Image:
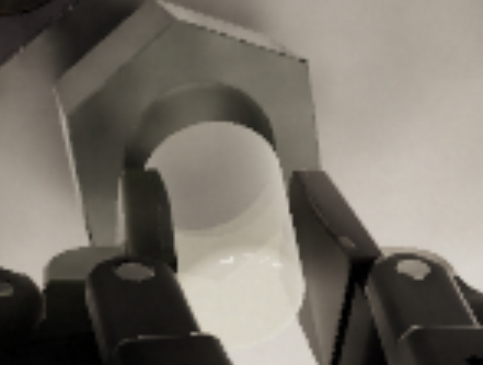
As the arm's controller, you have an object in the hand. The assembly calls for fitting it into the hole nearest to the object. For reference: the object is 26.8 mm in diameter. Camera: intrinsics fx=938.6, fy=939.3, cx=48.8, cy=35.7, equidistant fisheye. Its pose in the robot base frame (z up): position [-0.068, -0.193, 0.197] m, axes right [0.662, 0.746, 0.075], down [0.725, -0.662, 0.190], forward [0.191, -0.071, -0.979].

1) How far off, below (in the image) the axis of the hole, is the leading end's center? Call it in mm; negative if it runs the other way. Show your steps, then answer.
Leading end at (211,181), hole at (200,157)
Gap along the axis ≈ 6.2 mm
Pushed straight in, it lands at (203,171)
Its miss has a component of 13.8 px down in the image
Scale that way ≈ 4.82 px/mm
Offset = 13.8 / 4.82 = 2.9 mm
=> 2.9
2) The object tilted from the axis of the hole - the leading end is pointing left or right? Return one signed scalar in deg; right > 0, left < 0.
5
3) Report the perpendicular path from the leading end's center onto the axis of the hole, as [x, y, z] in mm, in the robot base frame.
[-2.6, 1.3, 0.0]
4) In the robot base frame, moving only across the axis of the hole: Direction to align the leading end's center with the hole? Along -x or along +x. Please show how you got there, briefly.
Move right ≈ -0.8 mm, along [0.66, 0.75, 0.00]
Move down in the image ≈ -2.9 mm, along [0.75, -0.66, 0.00]
x: -0.8 × 0.66 + -2.9 × 0.75 = -2.7 mm
=> -x
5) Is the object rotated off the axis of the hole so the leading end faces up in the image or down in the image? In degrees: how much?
14° up
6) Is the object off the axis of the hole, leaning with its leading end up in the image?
Yes
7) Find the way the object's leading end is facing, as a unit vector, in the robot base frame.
[-0.12, 0.23, -0.97]
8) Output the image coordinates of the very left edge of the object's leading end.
(141,181)
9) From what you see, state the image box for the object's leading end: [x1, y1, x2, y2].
[141, 121, 279, 237]
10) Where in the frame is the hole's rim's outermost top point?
(204,81)
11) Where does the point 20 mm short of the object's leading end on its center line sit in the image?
(225,245)
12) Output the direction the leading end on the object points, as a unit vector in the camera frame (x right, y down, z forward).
[0.02, -0.42, 0.91]
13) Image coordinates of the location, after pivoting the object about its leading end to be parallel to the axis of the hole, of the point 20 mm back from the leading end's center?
(238,220)
